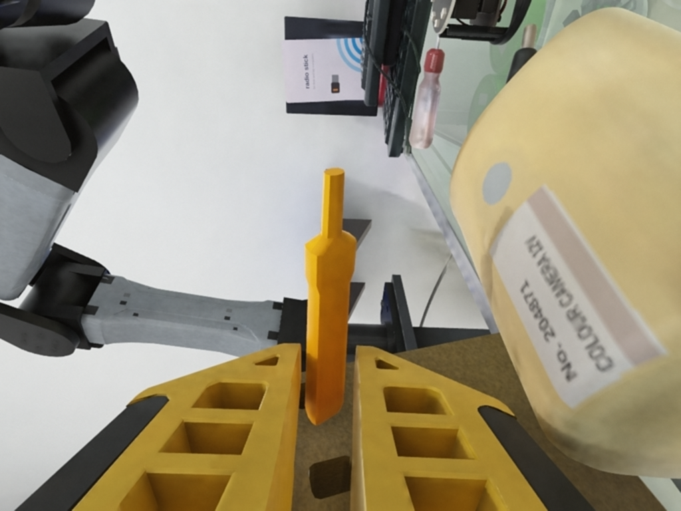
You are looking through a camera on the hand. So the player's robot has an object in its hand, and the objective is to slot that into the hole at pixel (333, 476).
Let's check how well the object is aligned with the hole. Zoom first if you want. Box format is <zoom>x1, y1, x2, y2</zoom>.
<zoom>190, 281, 420, 511</zoom>
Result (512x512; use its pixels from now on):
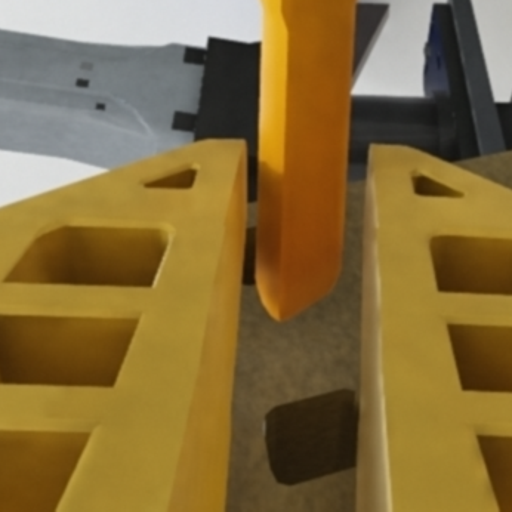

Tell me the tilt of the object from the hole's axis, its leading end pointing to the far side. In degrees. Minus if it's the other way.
-0.5

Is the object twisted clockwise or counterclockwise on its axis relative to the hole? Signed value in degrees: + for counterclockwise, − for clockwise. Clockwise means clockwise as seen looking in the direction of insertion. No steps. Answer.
+21.1

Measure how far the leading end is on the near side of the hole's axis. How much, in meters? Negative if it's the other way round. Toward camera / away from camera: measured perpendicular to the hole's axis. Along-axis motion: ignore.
-0.0094

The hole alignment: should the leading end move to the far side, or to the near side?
Near side
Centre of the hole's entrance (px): (318,435)
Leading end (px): (298,289)
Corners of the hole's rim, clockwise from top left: (258,410), (358,384), (380,460), (274,490)
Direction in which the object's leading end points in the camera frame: [-0.05, 0.80, 0.60]
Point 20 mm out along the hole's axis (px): (324,354)
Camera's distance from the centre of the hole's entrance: 12.0 cm
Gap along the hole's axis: 0.0165 m
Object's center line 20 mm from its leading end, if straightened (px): (301,187)
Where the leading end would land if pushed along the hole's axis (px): (295,357)
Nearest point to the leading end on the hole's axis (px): (323,369)
